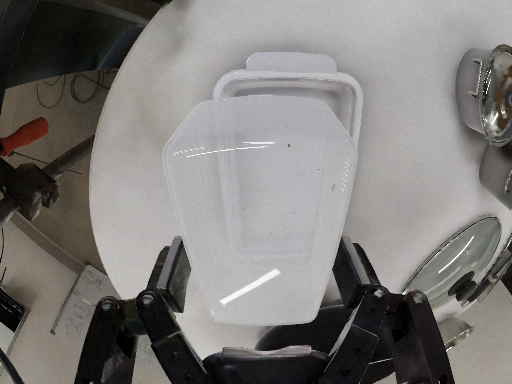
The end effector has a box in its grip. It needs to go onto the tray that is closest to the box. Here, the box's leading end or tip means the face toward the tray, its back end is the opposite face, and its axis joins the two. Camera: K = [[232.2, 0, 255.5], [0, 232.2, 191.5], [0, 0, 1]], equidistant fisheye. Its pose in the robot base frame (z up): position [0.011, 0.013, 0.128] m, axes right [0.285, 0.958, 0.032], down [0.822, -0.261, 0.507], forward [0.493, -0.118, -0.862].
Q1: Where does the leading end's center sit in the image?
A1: [262, 201]
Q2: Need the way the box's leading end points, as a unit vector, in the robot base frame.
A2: [0.01, 0.07, -1.00]
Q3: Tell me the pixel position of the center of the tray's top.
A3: [289, 183]
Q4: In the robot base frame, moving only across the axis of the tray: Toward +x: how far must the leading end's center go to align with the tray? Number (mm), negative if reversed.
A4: -4.3
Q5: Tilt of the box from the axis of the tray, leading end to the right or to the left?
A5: Right
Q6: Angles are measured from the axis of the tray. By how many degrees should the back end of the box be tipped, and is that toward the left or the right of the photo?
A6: 4°, toward the right.
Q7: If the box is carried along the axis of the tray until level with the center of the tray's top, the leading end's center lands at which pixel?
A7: [262, 195]
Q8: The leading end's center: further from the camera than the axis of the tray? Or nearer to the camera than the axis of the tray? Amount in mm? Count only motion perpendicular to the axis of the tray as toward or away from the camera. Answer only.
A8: Further, 5.8 mm
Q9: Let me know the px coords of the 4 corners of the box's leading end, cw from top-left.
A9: [188, 98], [332, 96], [310, 267], [216, 267]
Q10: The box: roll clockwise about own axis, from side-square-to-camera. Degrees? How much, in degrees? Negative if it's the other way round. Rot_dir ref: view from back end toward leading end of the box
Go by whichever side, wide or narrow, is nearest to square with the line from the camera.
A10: -2
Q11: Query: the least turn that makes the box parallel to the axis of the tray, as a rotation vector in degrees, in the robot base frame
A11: [-4, 0, 0]
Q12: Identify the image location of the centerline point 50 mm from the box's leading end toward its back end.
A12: [261, 251]
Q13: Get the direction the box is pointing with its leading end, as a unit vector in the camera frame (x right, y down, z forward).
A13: [0.03, -0.52, 0.86]
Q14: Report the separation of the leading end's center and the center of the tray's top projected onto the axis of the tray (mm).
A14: 7.5 mm
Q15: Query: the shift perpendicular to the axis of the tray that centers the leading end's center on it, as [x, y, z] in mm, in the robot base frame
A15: [-4.3, 22.0, 0.0]
